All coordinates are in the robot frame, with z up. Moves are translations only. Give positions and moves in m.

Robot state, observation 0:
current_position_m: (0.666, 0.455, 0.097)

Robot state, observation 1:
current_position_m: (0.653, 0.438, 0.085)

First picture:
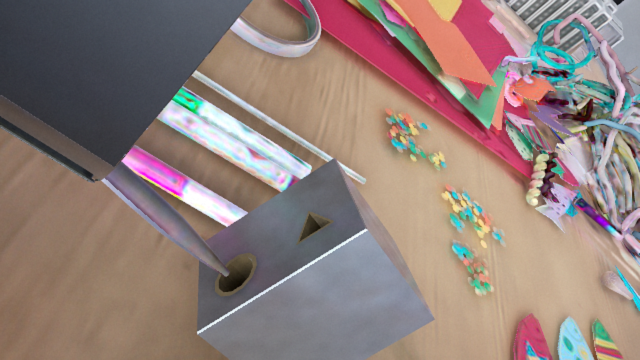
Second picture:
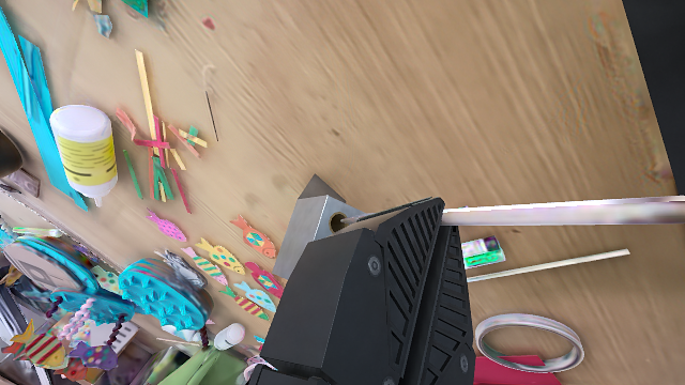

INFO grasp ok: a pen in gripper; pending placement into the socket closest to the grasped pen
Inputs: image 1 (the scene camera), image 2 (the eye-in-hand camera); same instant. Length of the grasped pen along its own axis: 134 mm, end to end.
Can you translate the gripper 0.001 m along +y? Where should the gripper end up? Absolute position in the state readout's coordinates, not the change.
(0.653, 0.439, 0.085)
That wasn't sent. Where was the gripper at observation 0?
(0.666, 0.455, 0.097)
